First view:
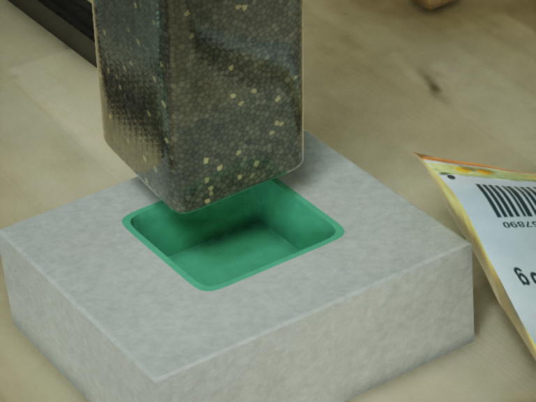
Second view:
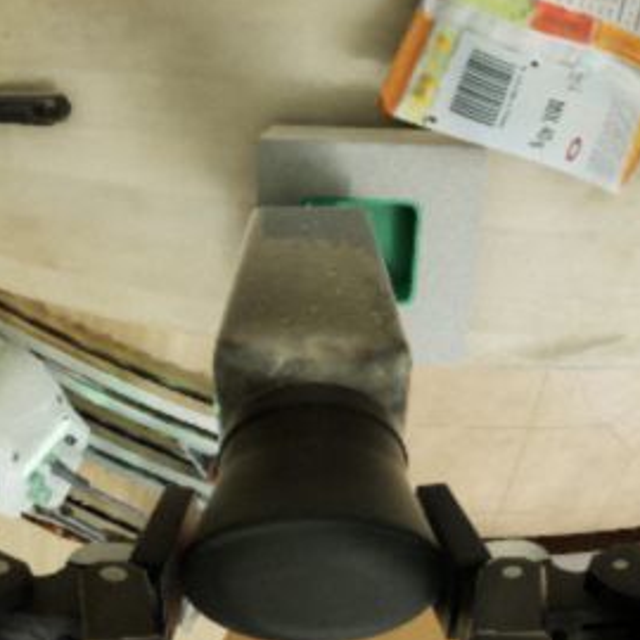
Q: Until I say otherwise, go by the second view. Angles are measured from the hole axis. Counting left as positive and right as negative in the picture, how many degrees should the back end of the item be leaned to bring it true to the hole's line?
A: 7.9°
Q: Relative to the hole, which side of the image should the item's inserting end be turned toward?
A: Right
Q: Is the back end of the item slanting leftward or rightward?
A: It slants rightward.
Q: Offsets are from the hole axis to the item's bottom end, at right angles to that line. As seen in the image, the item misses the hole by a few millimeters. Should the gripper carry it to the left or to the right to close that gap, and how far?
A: To the right, 22 mm
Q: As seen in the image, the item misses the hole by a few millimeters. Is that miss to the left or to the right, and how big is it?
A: To the left, 22 mm
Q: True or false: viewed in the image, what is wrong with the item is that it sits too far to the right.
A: False
